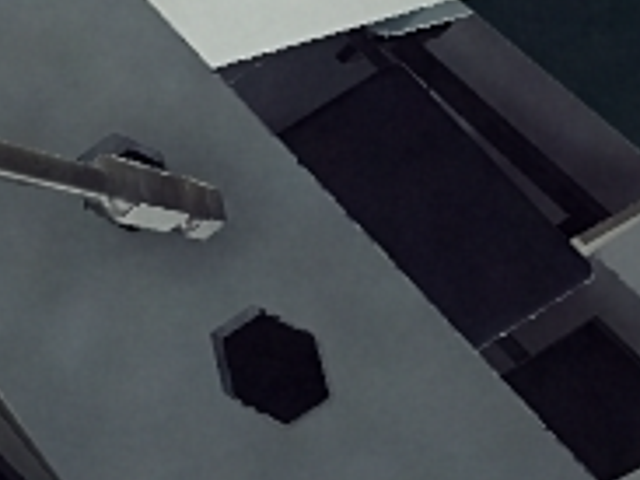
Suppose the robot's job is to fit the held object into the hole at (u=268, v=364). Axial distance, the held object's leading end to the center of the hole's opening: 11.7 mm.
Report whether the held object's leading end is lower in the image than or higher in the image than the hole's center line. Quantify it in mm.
higher, 16.7 mm

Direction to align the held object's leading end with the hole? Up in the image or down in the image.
down

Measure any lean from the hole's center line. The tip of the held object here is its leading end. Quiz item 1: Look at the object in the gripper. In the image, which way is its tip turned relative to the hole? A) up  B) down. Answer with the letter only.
A

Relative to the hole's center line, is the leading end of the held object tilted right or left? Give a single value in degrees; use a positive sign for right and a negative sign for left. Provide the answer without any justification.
13.6

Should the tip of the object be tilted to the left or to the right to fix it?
The tip should be tilted to the left.

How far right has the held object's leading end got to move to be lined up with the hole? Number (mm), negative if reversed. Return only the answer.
2.6

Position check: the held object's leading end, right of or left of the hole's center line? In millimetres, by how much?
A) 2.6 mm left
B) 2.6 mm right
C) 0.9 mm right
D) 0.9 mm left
A

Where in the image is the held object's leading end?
(200, 209)

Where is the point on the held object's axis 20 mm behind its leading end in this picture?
(130, 192)

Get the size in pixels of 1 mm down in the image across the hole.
9.3

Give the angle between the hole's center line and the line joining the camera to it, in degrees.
5.1 degrees

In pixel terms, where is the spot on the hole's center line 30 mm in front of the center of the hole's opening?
(239, 349)

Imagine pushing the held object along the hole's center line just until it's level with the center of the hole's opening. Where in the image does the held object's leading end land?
(213, 223)

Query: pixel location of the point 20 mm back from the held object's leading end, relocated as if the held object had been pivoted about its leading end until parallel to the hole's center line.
(173, 179)
